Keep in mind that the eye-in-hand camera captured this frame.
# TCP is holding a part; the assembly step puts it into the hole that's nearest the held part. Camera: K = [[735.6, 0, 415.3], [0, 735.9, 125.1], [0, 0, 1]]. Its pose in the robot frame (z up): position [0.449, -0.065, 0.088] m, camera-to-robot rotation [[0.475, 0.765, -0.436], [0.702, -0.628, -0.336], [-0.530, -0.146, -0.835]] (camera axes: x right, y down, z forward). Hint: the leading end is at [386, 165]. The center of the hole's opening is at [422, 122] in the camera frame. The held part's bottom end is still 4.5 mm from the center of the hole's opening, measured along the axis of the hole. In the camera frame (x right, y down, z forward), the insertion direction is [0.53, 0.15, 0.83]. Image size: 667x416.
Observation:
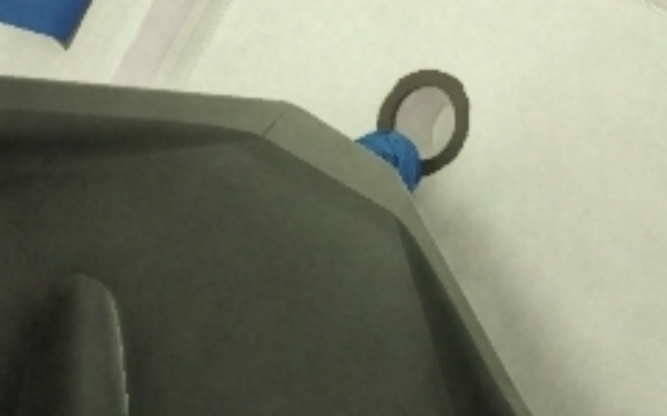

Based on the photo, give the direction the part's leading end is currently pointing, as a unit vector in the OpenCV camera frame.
[0.29, -0.16, 0.94]
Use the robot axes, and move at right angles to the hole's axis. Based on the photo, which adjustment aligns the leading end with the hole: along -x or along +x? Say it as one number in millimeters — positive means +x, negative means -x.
-3
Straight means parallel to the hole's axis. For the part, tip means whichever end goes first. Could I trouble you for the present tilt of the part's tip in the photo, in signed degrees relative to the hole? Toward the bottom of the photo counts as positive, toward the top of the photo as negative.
-14°
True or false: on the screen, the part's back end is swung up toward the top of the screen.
False
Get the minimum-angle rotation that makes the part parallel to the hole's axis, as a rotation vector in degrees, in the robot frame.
[1, -24, 0]
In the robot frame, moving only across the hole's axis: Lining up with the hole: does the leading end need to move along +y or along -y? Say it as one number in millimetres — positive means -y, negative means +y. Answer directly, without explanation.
-5
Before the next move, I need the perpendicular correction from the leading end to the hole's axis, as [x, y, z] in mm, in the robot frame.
[-3.5, 4.6, 0.0]
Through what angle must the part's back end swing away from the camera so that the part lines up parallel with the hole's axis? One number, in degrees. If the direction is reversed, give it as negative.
19
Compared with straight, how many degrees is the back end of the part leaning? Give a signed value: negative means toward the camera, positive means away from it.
-19°
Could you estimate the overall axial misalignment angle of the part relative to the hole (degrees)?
24 degrees
